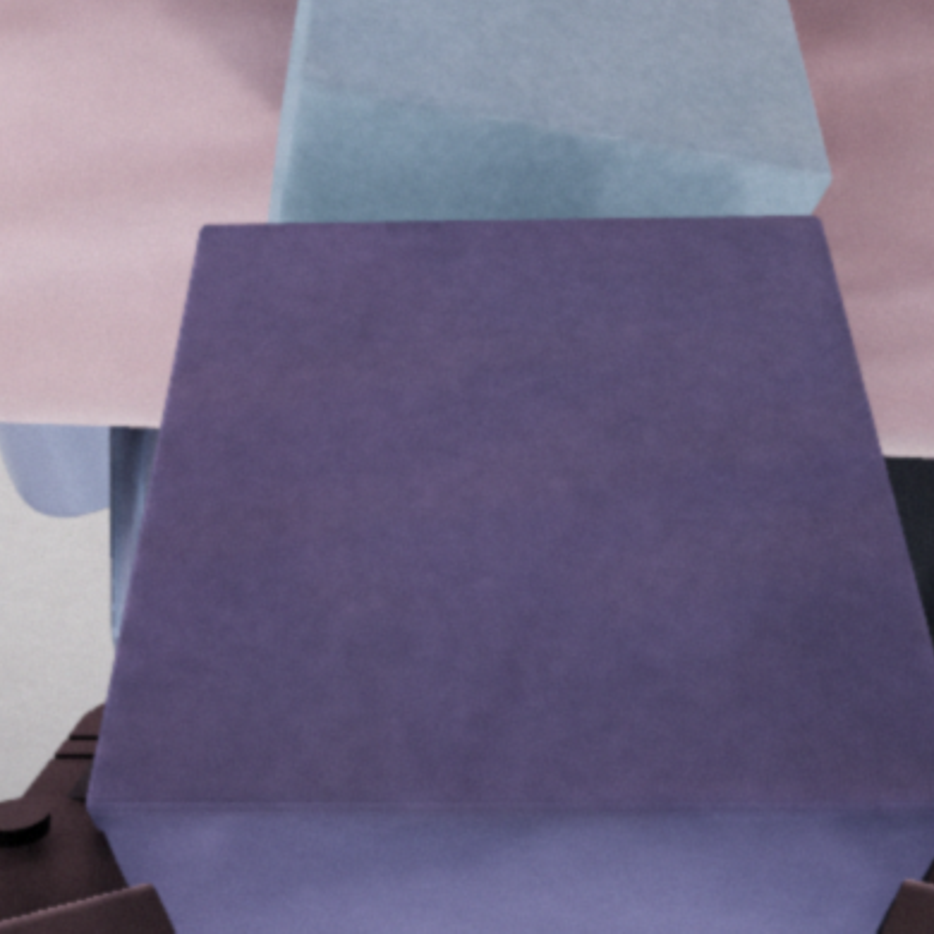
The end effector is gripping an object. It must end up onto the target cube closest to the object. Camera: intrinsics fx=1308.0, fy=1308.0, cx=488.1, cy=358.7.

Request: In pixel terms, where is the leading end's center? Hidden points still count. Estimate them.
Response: (511, 417)
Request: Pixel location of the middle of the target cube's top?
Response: (510, 310)
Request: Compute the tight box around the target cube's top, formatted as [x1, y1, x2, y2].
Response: [241, 83, 840, 469]
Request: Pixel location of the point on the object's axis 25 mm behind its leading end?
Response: (514, 575)
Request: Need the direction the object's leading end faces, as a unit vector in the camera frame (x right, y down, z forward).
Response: [0.00, -0.73, 0.69]
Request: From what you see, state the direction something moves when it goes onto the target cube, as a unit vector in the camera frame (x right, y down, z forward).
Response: [-0.02, -0.78, 0.62]
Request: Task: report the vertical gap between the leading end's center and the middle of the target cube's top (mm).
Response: 18.7
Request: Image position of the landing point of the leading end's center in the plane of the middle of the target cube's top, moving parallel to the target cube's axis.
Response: (508, 310)
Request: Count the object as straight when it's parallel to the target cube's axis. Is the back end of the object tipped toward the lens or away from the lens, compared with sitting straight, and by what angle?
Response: Toward the lens, 5°
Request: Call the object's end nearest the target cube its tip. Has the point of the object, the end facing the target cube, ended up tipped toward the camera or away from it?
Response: Away from it
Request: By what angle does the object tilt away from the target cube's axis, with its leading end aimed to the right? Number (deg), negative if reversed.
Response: 1
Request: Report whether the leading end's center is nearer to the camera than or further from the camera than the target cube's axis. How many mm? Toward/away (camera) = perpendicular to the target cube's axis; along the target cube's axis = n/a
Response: 0.0 mm
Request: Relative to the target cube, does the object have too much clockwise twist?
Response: No.
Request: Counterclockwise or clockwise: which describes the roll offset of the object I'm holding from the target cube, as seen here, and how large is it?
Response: Counterclockwise, 15°.
